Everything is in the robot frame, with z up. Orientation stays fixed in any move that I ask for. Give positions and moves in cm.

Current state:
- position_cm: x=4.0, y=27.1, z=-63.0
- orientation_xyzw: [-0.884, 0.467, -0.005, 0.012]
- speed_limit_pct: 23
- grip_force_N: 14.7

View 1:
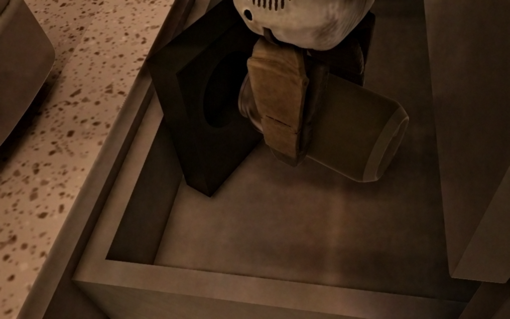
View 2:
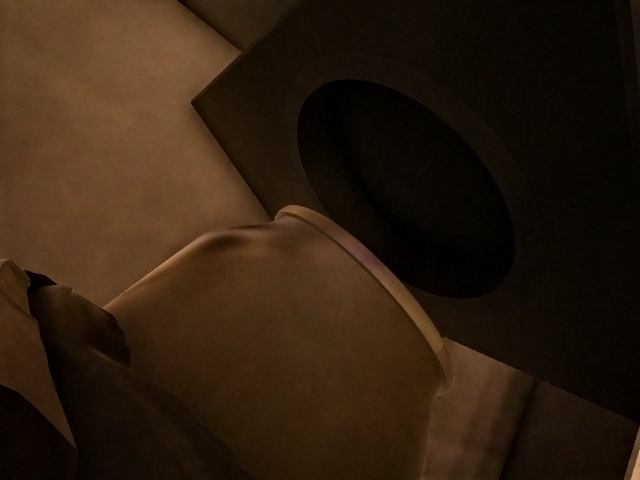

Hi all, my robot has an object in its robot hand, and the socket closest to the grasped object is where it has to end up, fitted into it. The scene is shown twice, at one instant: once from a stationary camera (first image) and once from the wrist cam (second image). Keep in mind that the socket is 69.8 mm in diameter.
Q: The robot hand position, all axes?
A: x=4.0, y=27.1, z=-63.0
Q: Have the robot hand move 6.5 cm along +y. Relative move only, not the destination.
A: x=0.0, y=6.5, z=0.0
